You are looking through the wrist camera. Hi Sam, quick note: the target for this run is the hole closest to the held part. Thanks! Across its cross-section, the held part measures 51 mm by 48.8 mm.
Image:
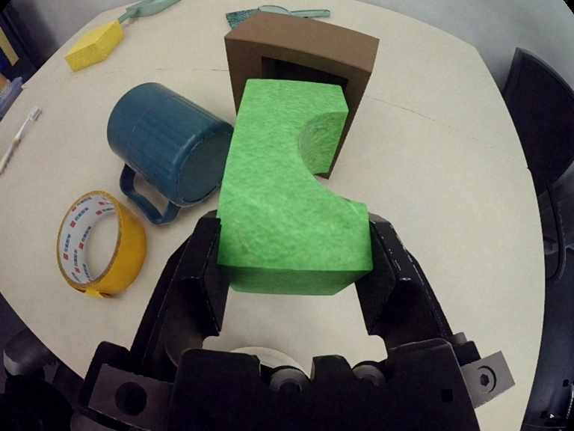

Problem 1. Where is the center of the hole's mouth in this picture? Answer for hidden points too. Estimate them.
[299, 96]

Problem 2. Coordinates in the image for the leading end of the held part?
[291, 114]

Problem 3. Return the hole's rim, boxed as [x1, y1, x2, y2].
[261, 56, 348, 133]

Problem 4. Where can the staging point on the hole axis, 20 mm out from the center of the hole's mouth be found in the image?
[289, 116]

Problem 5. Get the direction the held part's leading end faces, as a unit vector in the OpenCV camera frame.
[0.02, -0.88, 0.47]

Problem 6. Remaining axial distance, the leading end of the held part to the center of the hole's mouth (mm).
17 mm

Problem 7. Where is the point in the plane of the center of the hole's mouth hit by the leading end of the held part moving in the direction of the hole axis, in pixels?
[300, 97]

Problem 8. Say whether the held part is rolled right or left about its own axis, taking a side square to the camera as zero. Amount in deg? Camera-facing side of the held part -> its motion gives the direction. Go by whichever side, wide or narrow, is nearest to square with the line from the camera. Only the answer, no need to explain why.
3.8° right

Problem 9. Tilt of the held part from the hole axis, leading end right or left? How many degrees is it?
15.8° left

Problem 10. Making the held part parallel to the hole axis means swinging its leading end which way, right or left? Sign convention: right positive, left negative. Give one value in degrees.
+15.8

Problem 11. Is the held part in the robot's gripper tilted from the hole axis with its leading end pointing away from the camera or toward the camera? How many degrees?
13.4° away

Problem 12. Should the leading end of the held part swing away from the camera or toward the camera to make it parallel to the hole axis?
toward

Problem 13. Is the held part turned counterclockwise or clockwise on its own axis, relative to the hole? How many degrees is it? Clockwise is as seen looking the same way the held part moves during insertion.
0.6° counterclockwise

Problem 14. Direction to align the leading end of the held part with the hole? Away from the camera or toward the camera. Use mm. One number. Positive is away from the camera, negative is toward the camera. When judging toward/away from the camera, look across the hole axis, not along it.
-1
